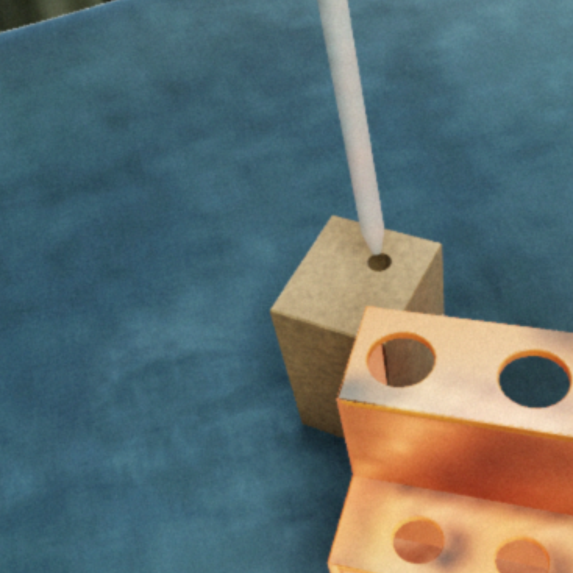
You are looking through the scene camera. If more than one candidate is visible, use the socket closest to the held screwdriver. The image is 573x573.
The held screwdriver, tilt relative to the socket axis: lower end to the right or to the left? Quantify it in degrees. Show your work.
Lower end at [376, 251]
50 mm back along its center line: [345, 74]
If it were straight, that would be at [356, 84]
The difference has a component of 10.2 px to the left
At about 4.79 px/mm, that's 10.2 / 4.79 = 2.1 mm
Its tail end leans asin(2.1 / 50) = 2° that way, so its lower end points to the right
Answer: Right, 2°
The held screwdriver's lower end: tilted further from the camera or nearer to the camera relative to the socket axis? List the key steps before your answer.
If it were straight, the held screwdriver would be seen about 44° from end-on
It's seen about 49° from end-on
Its tail end leans 49 - 44 = 5° further from the camera, so its lower end points nearer to the camera
Answer: Nearer
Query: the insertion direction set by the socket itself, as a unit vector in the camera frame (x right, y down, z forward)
[0.14, 0.57, 0.81]
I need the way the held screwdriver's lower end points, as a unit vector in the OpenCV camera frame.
[0.19, 0.63, 0.75]
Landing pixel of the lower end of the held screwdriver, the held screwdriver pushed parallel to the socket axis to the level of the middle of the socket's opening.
[377, 262]
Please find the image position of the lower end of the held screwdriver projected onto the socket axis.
[378, 251]
